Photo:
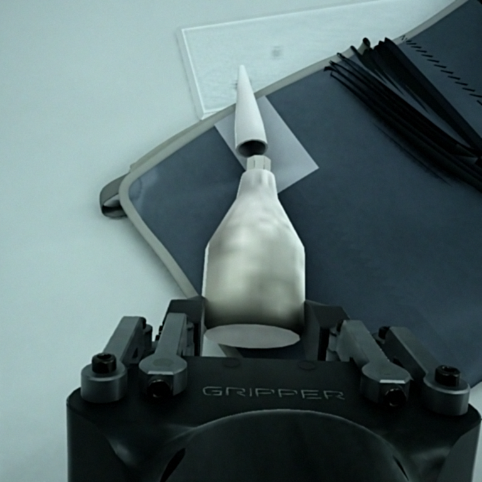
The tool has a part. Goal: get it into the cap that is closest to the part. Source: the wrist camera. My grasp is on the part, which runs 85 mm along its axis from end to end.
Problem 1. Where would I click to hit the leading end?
(258, 161)
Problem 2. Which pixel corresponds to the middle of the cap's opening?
(251, 148)
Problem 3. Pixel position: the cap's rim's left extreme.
(238, 150)
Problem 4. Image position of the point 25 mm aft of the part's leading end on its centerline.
(257, 208)
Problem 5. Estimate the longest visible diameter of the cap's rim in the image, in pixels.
28
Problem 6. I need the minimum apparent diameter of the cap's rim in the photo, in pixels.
16
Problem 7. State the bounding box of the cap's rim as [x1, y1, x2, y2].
[238, 140, 265, 156]
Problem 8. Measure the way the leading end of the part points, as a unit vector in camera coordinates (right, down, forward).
[0.05, -0.91, 0.41]
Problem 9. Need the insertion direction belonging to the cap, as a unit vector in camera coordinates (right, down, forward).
[-0.10, -0.91, 0.41]
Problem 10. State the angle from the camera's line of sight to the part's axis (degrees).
57
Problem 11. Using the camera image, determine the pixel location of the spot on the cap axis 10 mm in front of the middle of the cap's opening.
(254, 166)
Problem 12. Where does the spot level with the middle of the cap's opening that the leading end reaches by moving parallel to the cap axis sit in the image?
(257, 148)
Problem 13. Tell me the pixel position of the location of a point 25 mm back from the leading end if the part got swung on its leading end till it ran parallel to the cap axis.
(264, 207)
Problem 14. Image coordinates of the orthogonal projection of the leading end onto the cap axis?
(253, 161)
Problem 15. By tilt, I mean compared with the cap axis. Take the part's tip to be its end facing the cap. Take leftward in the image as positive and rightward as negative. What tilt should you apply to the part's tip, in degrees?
8°
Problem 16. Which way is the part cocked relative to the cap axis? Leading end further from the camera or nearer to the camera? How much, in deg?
1° further
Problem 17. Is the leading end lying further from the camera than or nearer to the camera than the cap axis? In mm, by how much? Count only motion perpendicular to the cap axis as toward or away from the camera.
0.7 mm further
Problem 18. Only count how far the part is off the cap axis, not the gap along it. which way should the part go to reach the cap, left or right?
left
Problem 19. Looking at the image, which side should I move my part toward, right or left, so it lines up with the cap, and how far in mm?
Left, 2.5 mm
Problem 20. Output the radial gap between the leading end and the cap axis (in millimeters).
2.6
